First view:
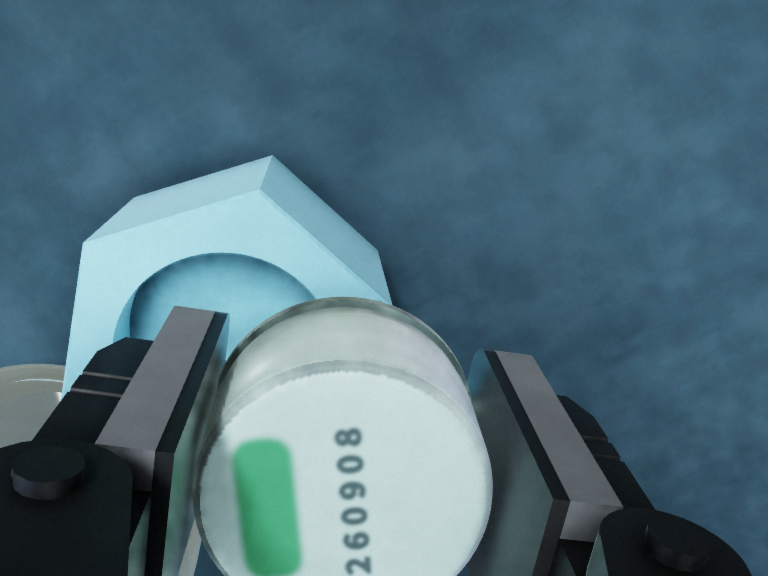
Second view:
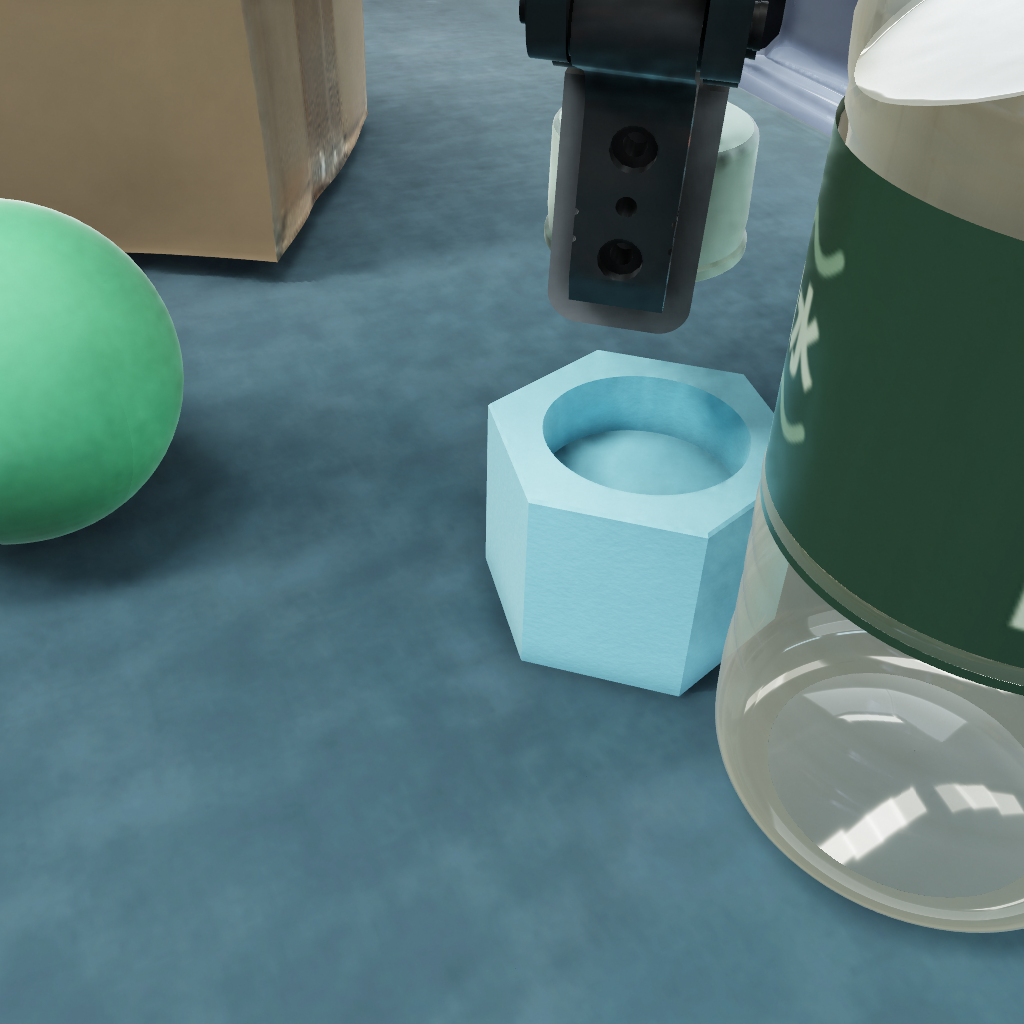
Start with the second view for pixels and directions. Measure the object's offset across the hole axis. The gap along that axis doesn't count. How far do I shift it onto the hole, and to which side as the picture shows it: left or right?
4 mm to the right

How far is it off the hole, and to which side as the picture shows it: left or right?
4 mm to the left

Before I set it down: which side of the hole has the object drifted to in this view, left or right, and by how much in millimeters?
Left, 4 millimeters

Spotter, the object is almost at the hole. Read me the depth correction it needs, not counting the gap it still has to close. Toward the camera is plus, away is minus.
+18 mm

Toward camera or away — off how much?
18 mm away from the camera.

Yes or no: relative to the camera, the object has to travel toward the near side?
Yes
